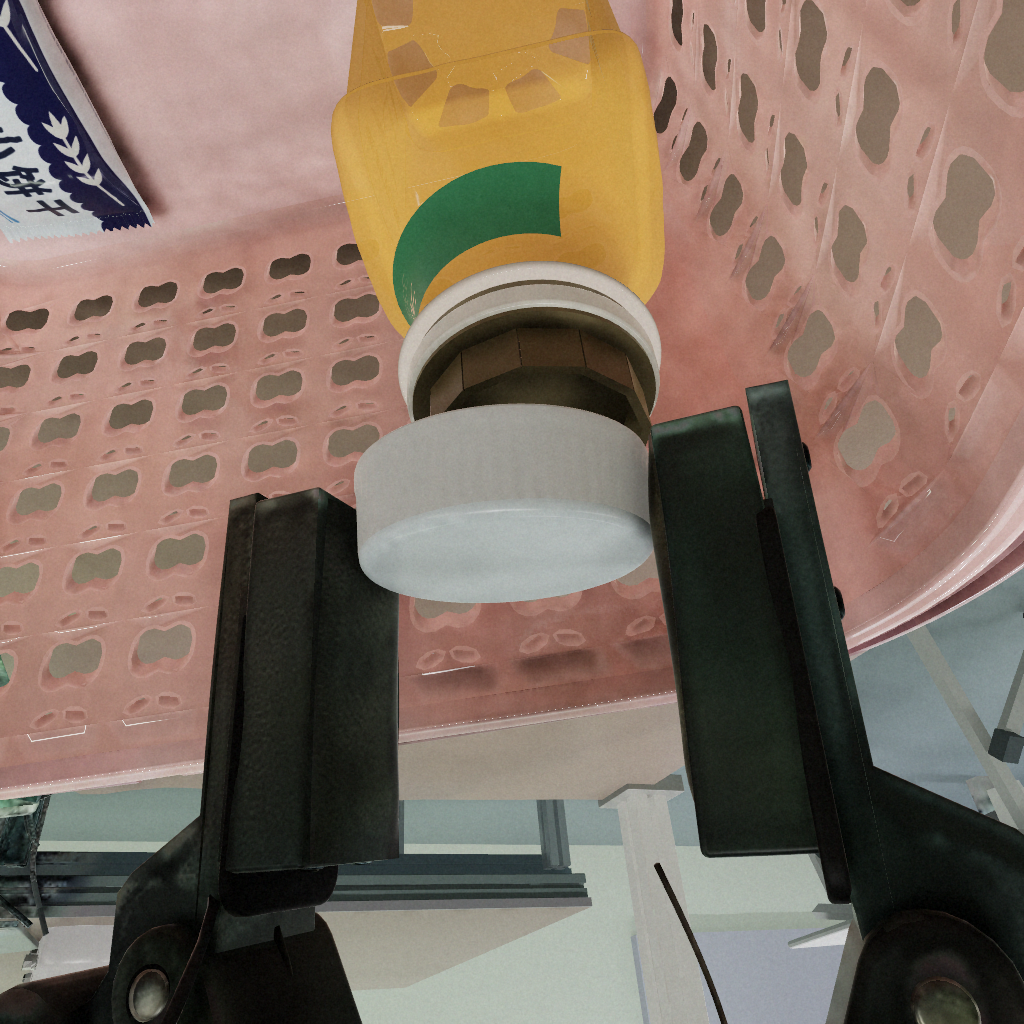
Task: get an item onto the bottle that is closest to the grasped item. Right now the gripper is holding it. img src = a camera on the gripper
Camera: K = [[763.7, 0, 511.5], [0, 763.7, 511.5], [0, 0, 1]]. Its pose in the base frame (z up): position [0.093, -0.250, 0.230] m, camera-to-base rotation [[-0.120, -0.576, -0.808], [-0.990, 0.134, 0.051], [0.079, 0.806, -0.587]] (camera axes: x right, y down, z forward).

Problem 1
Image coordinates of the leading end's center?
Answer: (502, 474)
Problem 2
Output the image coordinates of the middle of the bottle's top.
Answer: (540, 447)
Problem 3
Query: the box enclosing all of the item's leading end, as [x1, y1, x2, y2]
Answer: [354, 402, 646, 526]
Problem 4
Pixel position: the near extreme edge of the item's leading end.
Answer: (488, 403)
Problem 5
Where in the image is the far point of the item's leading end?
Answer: (511, 525)
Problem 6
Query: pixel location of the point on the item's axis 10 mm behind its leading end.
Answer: (507, 545)
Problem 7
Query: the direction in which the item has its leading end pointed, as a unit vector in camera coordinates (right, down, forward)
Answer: [-0.07, -0.93, 0.37]
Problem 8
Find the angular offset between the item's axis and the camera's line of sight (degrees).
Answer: 66°
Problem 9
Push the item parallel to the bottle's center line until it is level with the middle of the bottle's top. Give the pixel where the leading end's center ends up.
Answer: (497, 419)
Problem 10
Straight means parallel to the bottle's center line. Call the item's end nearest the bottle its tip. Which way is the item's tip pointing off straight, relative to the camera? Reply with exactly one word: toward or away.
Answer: toward
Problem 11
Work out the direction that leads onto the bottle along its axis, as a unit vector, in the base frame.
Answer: [0.00, 0.00, -1.00]
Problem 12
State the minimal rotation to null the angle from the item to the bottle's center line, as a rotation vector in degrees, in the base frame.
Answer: [2, 14, 0]
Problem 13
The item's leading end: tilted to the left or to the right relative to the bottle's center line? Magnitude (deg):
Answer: right, 1°
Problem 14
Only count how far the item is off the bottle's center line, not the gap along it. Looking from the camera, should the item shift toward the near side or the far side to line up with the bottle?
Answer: Far side
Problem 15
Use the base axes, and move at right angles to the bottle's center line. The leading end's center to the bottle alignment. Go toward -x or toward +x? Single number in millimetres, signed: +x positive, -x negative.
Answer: -7.2
